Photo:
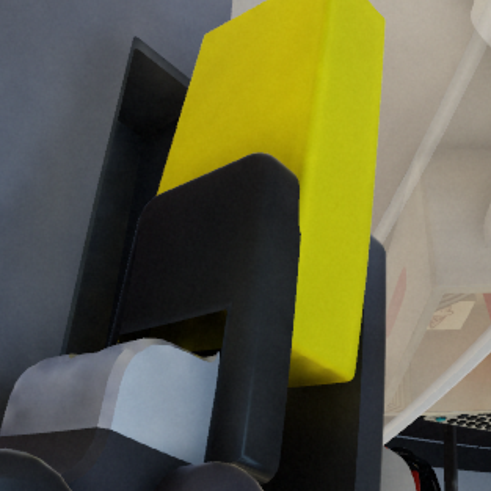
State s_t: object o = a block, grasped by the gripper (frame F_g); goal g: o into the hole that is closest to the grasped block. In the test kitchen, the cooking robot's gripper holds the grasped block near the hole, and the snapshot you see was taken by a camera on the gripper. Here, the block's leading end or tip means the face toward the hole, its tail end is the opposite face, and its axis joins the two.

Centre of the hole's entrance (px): (146, 218)
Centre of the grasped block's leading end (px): (194, 198)
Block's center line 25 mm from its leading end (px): (325, 152)
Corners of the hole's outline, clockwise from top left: (132, 45), (205, 102), (165, 430), (58, 385)
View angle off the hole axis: 48.7°
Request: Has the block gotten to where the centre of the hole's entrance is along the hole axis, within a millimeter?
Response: No
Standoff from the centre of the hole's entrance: 0.008 m
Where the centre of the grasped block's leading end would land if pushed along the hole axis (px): (157, 215)
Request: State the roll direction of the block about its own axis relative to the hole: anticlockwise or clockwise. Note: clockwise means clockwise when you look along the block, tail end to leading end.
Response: Clockwise
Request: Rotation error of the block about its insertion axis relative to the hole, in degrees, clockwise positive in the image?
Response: +1.9
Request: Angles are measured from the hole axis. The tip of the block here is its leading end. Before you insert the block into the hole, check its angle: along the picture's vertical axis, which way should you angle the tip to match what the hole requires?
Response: Down
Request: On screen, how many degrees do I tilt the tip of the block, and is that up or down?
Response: 5.0°, down
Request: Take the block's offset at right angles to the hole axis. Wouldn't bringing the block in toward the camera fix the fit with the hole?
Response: Yes
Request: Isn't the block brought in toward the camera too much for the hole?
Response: No
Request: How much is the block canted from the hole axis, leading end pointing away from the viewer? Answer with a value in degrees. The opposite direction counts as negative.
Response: 5.9
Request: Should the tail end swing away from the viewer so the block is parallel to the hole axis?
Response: Yes
